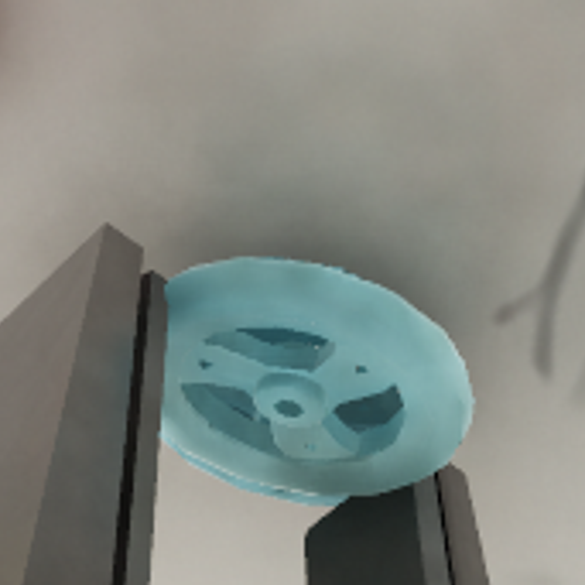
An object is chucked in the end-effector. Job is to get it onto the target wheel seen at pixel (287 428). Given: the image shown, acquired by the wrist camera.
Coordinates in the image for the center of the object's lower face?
(299, 360)
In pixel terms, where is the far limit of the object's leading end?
(279, 450)
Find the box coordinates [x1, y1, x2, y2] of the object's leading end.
[133, 249, 471, 457]
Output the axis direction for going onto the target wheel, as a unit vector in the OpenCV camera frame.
[0.20, -0.69, 0.69]
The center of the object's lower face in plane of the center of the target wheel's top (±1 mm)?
Yes
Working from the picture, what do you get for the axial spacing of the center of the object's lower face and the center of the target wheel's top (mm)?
0.7 mm
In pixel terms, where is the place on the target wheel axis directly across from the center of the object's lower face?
(286, 435)
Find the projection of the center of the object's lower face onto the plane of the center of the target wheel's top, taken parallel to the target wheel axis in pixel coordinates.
(301, 354)
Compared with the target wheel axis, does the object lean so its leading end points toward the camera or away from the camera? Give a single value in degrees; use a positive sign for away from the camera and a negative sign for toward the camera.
+1
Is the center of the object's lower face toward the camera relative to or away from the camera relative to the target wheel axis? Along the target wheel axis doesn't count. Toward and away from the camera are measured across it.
Toward
